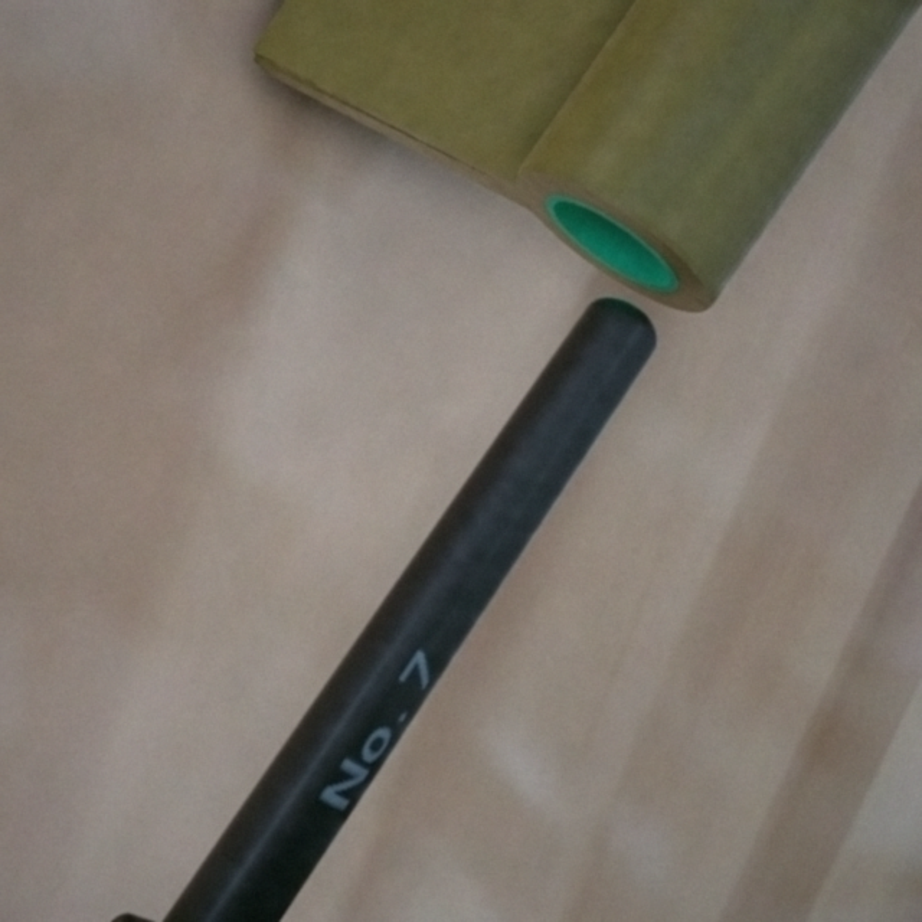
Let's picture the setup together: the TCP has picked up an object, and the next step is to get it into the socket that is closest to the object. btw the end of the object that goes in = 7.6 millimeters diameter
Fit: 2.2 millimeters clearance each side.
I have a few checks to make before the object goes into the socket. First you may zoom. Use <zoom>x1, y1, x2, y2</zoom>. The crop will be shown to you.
<zoom>400, 60, 880, 540</zoom>
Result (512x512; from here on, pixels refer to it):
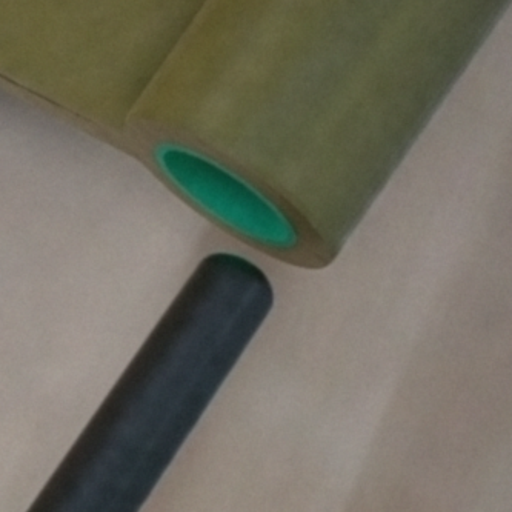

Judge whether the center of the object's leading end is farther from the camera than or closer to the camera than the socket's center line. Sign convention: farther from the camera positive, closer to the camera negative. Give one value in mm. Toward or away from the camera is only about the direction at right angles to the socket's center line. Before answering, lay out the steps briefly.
Leading end at (248, 265), socket at (224, 197)
Gap along the axis ≈ 3.2 mm
Pushed straight in, it lands at (270, 233)
Its miss has a component of 4.3 px farther from the camera
Scale that way ≈ 3.19 px/mm
Offset = 4.3 / 3.19 = 1.3 mm
So: 1.3

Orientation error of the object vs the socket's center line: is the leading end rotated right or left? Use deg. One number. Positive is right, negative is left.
-1

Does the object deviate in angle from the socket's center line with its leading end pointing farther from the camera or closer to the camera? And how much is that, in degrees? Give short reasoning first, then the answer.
If it were straight, the object would be seen about 77° from end-on
It's seen about 69° from end-on
Its back end leans 77 - 69 = 8° closer to the camera, so its leading end points farther from the camera
So: 8° farther

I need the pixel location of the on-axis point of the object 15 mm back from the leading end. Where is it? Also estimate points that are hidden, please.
(148, 414)

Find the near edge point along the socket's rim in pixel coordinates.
(234, 178)

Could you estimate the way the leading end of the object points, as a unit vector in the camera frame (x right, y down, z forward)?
[0.56, -0.82, 0.14]

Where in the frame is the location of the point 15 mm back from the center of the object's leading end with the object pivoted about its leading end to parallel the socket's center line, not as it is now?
(144, 415)
